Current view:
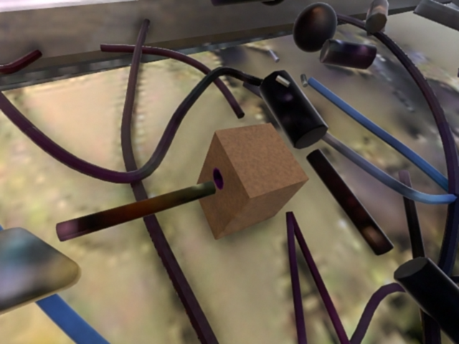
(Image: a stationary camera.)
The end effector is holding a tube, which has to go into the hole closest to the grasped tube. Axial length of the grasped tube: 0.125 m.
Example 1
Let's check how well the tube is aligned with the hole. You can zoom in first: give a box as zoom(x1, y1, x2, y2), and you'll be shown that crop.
zoom(130, 100, 260, 230)
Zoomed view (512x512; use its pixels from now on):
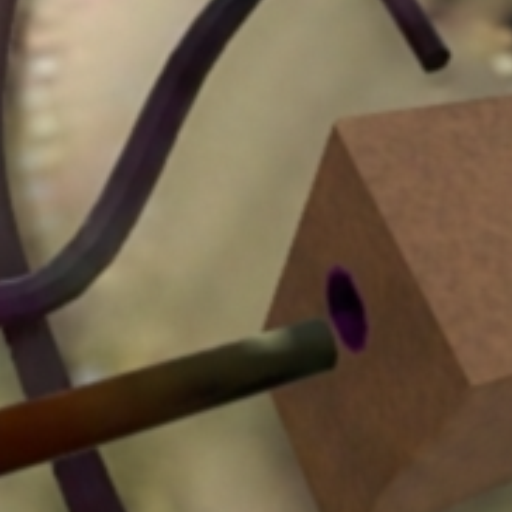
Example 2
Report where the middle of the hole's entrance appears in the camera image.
x=345, y=309
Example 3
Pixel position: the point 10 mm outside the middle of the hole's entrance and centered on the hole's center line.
x=254, y=333
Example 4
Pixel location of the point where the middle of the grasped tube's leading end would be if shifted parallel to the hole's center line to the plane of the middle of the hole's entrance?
x=376, y=329
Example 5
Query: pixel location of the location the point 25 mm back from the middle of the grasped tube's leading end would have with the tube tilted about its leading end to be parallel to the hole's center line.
x=43, y=421
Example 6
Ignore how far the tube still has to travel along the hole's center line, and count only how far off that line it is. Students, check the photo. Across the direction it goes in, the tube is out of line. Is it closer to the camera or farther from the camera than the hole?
Closer
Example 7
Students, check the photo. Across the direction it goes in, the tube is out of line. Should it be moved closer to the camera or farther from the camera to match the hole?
Farther
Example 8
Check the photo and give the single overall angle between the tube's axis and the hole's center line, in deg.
0°
